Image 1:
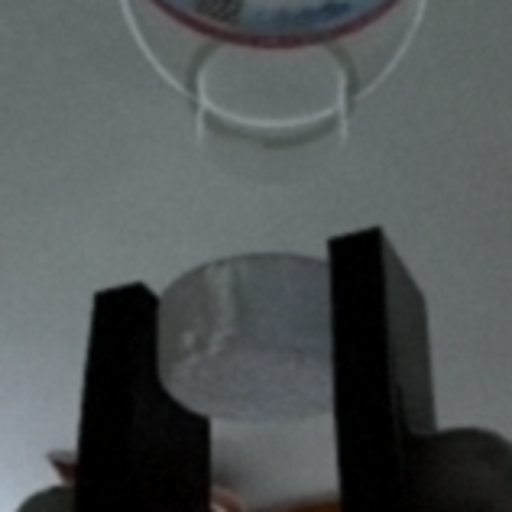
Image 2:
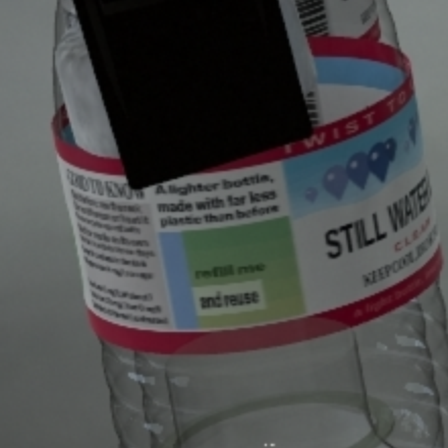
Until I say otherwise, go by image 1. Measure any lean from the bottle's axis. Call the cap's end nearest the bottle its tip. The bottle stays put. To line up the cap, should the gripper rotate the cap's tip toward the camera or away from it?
Rotate the tip 5° away from the camera.
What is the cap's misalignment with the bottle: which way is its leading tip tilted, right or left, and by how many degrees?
Left, 2 degrees
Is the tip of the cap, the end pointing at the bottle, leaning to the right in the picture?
No
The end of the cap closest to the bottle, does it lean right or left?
It leans left.
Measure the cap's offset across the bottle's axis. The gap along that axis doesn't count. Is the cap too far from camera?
Yes
